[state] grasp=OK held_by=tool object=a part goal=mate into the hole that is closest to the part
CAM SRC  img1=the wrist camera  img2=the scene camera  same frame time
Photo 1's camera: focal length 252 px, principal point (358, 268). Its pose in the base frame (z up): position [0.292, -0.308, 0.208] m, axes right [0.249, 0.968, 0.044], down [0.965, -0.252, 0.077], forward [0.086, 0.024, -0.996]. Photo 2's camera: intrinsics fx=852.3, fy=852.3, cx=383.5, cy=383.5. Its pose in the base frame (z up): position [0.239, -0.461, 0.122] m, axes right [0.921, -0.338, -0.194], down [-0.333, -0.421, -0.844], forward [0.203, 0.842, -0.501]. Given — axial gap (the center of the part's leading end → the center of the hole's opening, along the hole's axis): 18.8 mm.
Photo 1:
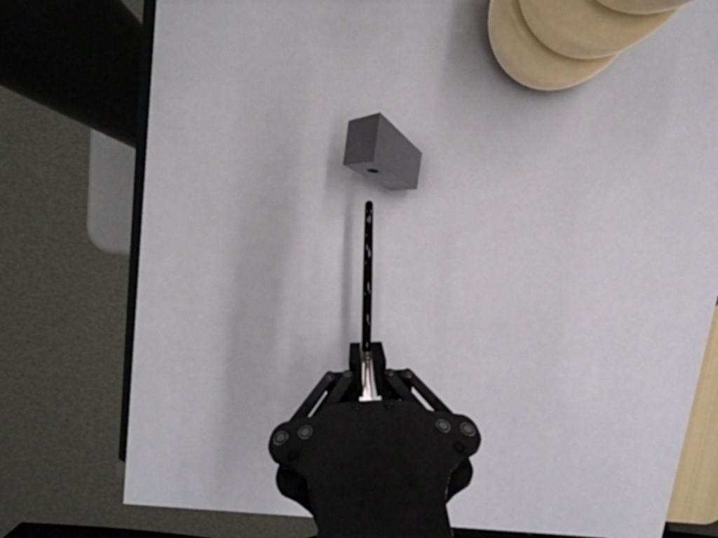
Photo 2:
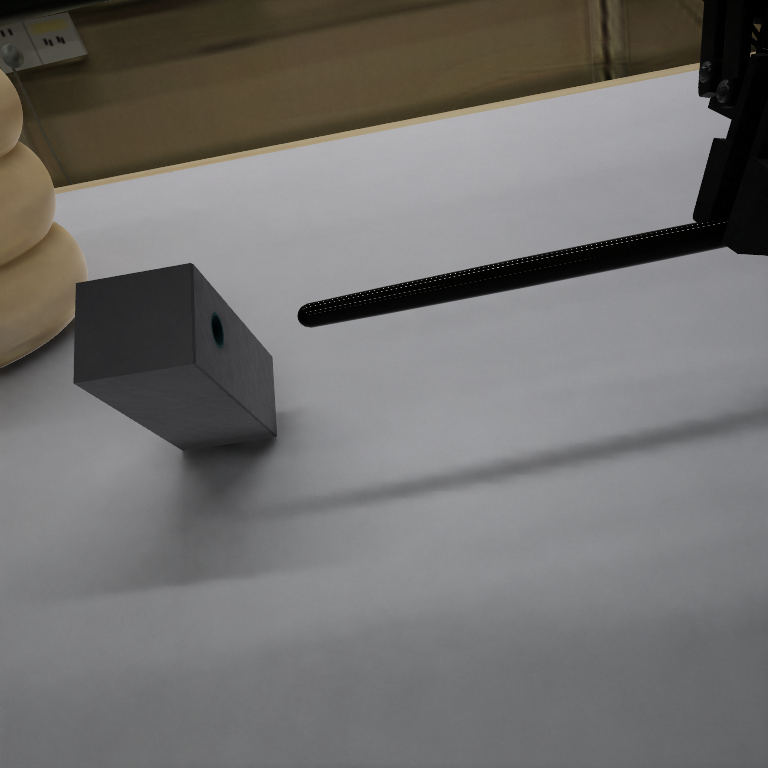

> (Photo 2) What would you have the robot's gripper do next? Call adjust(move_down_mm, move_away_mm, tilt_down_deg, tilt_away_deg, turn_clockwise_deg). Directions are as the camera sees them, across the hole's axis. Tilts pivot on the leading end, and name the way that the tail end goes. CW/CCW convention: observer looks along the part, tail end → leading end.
adjust(-0.2, -0.4, 2, -7, 0)
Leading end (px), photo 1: (369, 200)
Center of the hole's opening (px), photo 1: (372, 170)
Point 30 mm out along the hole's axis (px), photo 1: (366, 217)
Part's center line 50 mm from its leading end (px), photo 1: (367, 277)
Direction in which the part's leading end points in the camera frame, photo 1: [0.01, -1.00, -0.09]
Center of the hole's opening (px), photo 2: (217, 330)
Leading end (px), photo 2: (297, 318)
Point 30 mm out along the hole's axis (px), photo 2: (345, 309)
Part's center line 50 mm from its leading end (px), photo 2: (515, 273)
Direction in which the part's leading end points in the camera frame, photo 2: [-0.98, 0.20, 0.02]
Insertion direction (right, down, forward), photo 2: [-0.98, 0.15, 0.13]
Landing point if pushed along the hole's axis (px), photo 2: (218, 331)
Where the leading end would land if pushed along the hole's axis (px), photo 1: (373, 171)
